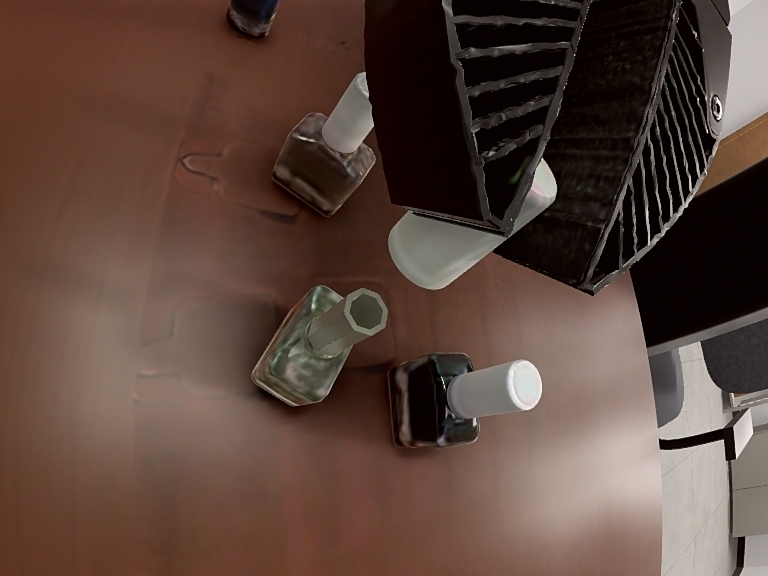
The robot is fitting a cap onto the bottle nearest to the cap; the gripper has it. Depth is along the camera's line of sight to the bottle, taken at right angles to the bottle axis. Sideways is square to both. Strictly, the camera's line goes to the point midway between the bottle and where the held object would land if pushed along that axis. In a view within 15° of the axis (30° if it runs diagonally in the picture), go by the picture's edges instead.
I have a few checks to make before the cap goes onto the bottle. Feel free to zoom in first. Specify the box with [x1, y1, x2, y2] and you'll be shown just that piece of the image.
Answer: [320, 190, 510, 380]
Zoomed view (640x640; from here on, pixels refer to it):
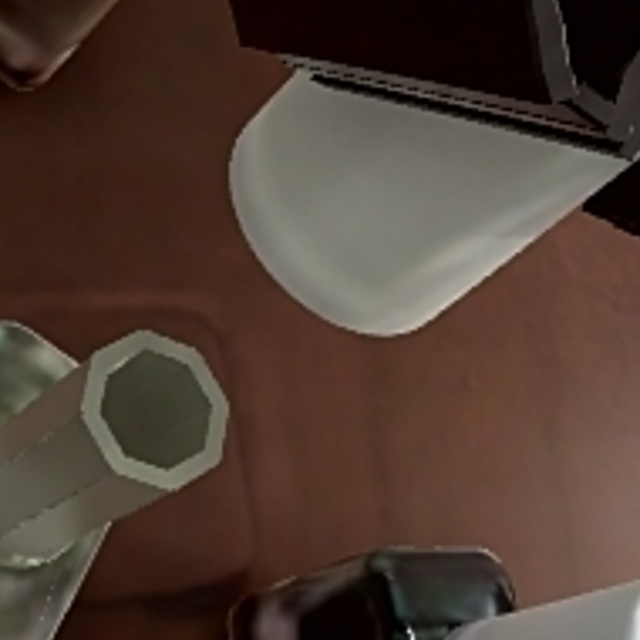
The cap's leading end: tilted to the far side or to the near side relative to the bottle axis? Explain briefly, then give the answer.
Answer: If it were straight, the cap would be seen about 43° from end-on
It's seen about 49° from end-on
Its tail end leans 49 - 43 = 6° to the far side, so its leading end points to the near side
So: Near side
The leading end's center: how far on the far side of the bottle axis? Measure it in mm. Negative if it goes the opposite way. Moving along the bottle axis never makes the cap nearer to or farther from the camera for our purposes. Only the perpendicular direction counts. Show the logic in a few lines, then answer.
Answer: Leading end at (345, 215), bottle at (156, 409)
Gap along the axis ≈ 23.4 mm
Pushed straight on, it lands at (169, 340)
Its miss has a component of 48.5 px to the far side
Scale that way ≈ 11.4 px/mm
Offset = 48.5 / 11.4 = 4.3 mm
So: +4.3
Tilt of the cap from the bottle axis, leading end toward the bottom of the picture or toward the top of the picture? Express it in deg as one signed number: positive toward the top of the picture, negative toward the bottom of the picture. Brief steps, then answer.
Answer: Leading end at (345, 215)
10 mm back along its center line: (444, 125)
If it were straight, that would be at (446, 144)
The difference has a component of 16.9 px toward the top of the picture
At about 18.05 px/mm, that's 16.9 / 18.05 = 0.9 mm
Its tail end leans asin(0.9 / 10) = 5° that way, so its leading end points toward the bottom of the picture
So: -5
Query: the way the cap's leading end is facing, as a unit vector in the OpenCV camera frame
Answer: [-0.49, 0.44, 0.75]
